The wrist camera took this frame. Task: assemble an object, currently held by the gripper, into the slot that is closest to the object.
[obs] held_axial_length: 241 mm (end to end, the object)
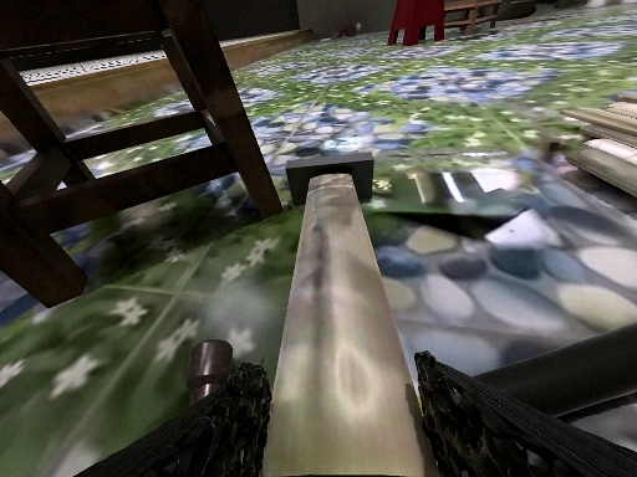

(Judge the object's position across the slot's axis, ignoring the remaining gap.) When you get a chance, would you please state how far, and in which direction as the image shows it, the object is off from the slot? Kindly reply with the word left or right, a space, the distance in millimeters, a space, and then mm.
left 5 mm

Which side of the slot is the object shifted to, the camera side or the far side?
The camera side, 7 mm.

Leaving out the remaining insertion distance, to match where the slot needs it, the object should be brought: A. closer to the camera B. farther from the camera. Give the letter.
B

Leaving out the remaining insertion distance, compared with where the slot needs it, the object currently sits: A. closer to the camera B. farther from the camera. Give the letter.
A

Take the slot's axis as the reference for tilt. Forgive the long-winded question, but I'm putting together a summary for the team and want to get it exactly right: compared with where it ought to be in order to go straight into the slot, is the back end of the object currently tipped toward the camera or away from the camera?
Toward

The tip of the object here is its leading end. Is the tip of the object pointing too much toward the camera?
No

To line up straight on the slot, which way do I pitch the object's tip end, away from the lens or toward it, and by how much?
Toward the lens, 11°
